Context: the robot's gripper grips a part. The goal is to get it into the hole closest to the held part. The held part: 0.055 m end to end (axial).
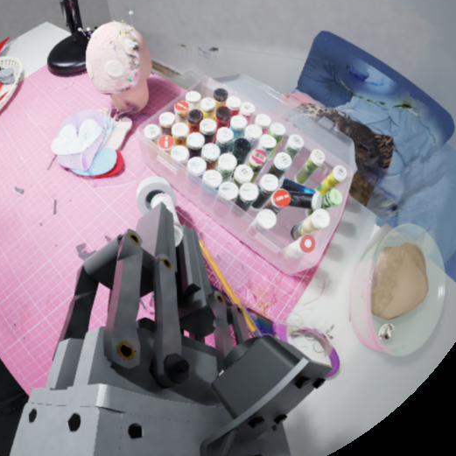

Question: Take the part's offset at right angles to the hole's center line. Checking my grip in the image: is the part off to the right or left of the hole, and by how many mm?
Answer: Right, 3.9 mm
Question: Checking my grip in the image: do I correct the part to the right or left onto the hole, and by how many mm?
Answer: Left, 3.9 mm
